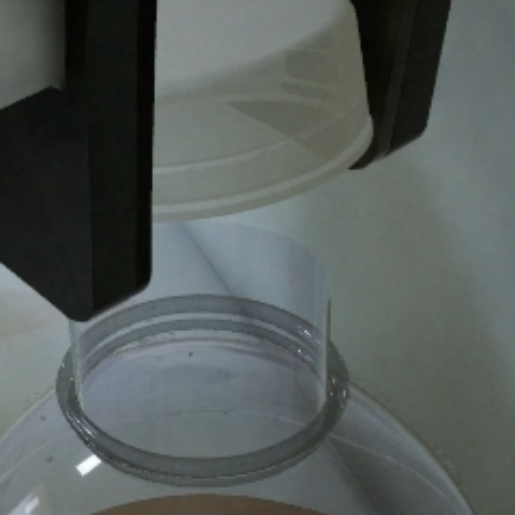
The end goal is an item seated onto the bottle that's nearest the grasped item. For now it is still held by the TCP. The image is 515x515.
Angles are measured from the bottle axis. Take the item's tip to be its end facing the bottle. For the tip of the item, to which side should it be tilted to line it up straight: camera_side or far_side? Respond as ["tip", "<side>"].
["tip", "far_side"]
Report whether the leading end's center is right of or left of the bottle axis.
right
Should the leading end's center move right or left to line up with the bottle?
left
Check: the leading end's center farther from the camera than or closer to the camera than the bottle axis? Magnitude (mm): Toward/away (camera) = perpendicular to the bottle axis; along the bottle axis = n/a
farther, 1.0 mm
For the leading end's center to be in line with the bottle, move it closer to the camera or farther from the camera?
closer
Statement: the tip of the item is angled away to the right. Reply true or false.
true
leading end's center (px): [203, 153]
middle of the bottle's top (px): [196, 371]
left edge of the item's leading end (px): [48, 178]
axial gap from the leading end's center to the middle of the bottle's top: 25.3 mm
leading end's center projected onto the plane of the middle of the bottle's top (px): [210, 364]
